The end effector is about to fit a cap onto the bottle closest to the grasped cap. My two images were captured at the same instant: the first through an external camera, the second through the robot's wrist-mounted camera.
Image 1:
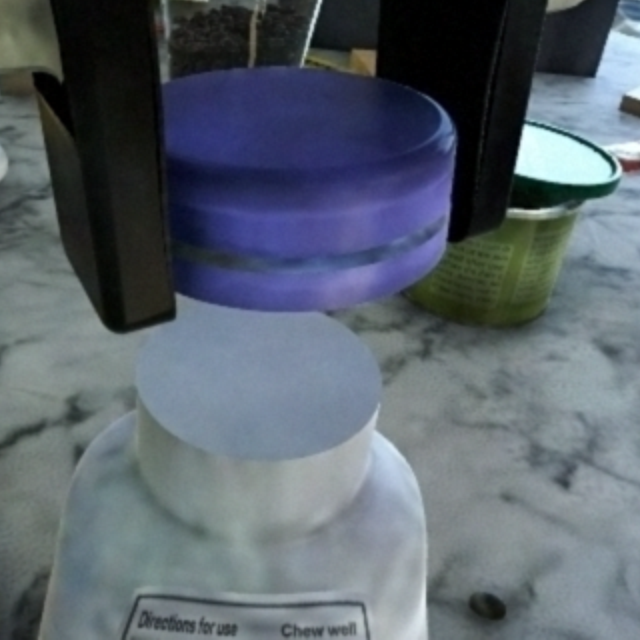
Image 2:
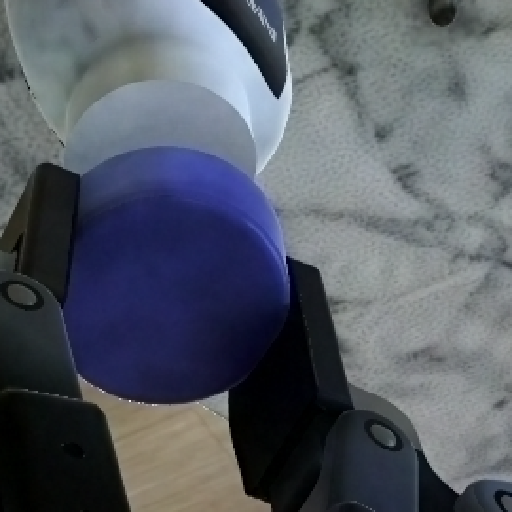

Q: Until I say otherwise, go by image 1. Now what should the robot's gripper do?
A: Swing the cap's tail end 6° right and 3° to the near side, pivoting on its leading end. Shift the cap 1 mm left and 1 mm to the far side. Then push it straight on.
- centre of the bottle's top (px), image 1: [261, 368]
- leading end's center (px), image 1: [284, 227]
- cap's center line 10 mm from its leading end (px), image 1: [284, 151]
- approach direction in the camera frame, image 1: [-0.11, 0.83, 0.55]
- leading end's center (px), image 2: [163, 255]
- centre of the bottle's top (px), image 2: [160, 166]
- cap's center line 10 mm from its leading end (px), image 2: [165, 287]
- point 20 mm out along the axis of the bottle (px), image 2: [164, 231]
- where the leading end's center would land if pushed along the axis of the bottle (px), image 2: [158, 175]
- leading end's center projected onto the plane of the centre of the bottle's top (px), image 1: [269, 375]

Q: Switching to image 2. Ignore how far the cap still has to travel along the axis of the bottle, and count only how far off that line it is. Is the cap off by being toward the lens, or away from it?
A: Away from the lens, 2 mm.

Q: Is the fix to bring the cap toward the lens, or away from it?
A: Toward the lens, 2 mm.
